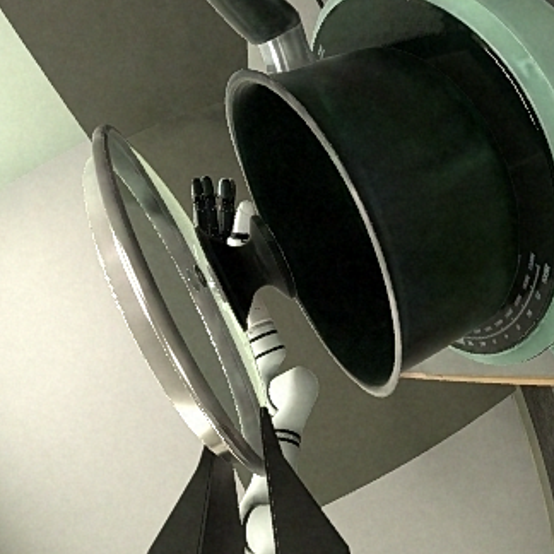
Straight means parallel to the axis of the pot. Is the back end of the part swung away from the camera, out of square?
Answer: Yes
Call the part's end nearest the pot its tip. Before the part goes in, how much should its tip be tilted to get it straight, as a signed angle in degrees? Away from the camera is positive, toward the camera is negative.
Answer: +3°
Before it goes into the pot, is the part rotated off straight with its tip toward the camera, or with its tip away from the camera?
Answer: It's rotated with its tip toward the camera.
